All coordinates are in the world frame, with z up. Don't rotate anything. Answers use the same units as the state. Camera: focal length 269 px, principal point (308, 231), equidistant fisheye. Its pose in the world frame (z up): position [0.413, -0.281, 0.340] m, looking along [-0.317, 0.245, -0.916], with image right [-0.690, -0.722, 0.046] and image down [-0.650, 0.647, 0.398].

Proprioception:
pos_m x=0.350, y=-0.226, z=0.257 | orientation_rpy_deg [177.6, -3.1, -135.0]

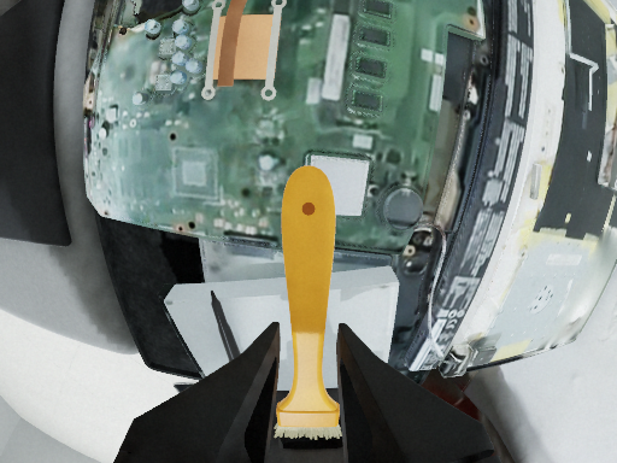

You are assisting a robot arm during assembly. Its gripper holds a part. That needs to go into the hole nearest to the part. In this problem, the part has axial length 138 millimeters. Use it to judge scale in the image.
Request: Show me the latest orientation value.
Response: [177.6, -3.1, -135.0]
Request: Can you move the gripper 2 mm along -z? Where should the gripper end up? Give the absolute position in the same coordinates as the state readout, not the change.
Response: x=0.350, y=-0.226, z=0.255
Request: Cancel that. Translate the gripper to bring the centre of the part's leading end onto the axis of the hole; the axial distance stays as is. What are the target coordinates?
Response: x=0.349, y=-0.228, z=0.259
